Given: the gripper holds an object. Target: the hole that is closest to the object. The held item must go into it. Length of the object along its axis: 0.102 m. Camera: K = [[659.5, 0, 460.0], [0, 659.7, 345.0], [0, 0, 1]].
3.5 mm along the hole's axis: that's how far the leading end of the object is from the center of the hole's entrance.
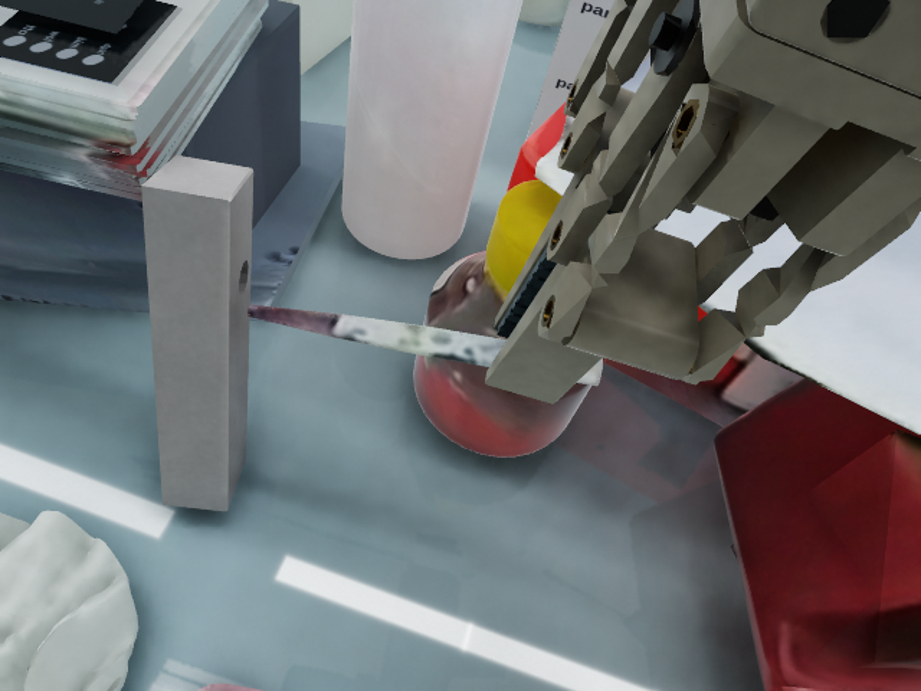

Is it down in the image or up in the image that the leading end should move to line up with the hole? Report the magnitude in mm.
9 mm up
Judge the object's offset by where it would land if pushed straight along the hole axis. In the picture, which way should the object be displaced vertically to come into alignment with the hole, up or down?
Up
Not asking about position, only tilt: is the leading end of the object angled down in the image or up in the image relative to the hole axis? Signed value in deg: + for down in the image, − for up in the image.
-1
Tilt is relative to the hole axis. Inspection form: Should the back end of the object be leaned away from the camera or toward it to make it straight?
The back end should be leaned 10° away from the camera.
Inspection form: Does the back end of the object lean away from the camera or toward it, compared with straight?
The back end leans 10° toward the camera.
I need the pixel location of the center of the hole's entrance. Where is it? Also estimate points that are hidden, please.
(243, 278)
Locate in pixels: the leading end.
(250, 310)
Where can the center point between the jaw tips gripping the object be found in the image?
(528, 353)
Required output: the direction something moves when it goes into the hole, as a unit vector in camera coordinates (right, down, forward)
[-0.98, -0.14, -0.13]
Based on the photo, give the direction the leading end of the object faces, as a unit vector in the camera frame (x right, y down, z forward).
[-0.98, -0.17, 0.04]
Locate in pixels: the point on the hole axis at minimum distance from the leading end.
(256, 280)
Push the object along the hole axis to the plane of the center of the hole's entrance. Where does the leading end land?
(237, 308)
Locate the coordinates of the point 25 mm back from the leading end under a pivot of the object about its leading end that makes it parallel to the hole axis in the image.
(337, 323)
